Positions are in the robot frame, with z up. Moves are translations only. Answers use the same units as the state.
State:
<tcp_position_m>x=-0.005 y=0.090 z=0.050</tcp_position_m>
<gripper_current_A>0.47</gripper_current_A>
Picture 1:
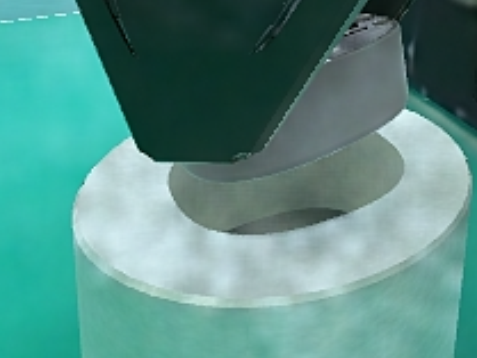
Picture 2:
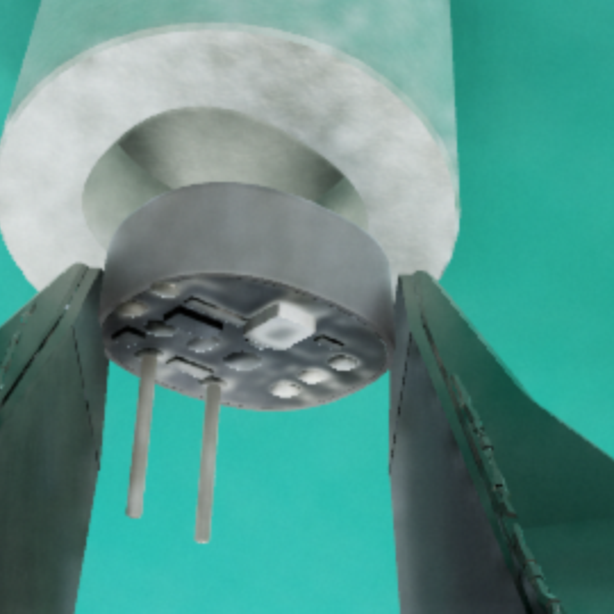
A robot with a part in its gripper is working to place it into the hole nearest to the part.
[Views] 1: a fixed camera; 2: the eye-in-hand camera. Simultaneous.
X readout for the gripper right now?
-0.005
